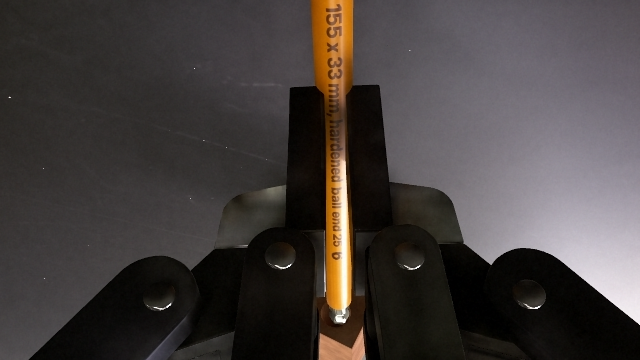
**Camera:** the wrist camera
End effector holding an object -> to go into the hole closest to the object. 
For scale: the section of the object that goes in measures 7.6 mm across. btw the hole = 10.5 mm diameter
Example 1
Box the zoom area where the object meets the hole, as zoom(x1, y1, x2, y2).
zoom(270, 230, 400, 360)
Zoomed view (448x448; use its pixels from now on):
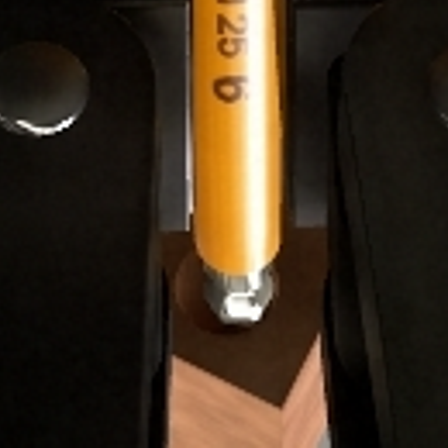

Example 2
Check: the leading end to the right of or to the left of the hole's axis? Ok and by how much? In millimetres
1 mm right

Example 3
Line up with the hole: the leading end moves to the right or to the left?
left
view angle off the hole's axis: 20 deg

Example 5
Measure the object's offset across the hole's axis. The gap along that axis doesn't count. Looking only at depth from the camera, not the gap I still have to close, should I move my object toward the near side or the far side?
Toward the far side.

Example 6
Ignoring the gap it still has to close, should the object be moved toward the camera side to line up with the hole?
No
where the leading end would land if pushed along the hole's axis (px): (242, 359)

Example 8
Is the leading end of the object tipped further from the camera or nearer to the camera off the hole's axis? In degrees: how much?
7 deg nearer

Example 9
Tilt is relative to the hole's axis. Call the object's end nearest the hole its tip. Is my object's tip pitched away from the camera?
No.
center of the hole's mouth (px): (226, 285)
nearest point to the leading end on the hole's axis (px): (222, 221)

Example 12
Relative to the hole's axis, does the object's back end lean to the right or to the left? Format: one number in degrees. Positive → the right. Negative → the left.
1

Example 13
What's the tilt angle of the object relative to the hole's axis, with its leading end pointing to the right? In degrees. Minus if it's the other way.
-1
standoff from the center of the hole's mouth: 17 mm
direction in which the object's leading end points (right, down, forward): [0.03, 0.63, 0.78]
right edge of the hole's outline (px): (278, 282)
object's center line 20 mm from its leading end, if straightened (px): (234, 218)
